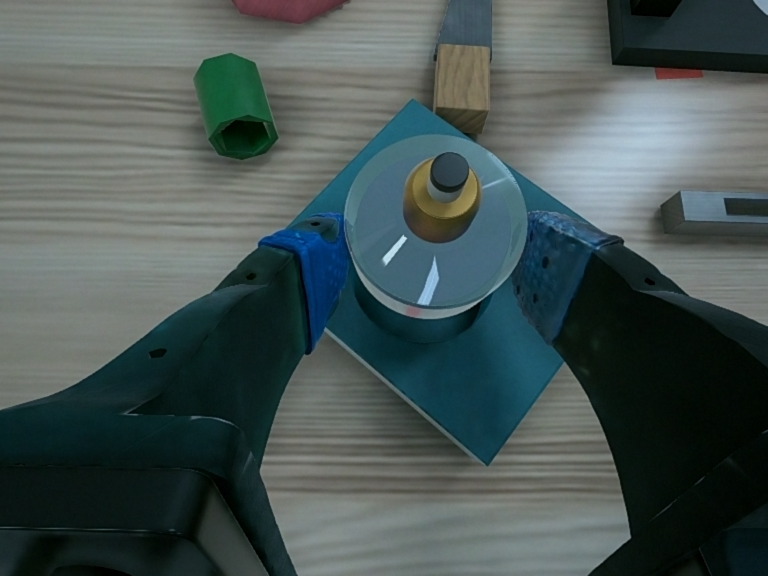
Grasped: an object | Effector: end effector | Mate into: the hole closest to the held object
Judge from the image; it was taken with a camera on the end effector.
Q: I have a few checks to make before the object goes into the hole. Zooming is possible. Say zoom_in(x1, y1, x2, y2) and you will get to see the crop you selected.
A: zoom_in(290, 100, 600, 410)
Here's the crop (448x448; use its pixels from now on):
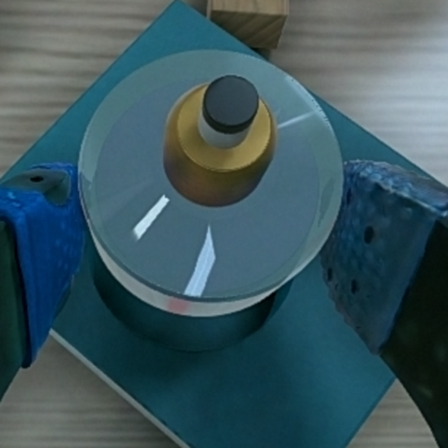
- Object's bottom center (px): (199, 206)
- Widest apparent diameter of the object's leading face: 223 px
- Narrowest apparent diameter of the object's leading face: 213 px
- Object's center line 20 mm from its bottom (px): (209, 173)
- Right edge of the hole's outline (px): (295, 271)
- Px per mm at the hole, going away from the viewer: 4.4
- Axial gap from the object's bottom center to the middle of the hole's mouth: 13.8 mm
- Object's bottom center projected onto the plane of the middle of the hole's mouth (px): (193, 229)
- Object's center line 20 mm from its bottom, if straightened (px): (210, 162)
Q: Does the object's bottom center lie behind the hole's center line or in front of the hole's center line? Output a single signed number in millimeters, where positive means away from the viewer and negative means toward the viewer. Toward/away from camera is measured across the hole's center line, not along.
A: 3.8
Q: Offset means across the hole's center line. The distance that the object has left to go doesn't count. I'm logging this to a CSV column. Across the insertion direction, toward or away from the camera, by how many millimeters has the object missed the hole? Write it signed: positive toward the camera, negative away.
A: -3.8
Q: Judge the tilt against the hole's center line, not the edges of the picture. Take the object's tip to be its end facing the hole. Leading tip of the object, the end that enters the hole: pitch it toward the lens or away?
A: Toward the lens
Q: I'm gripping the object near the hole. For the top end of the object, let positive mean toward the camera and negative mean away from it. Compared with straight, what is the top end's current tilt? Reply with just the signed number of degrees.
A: 5.6
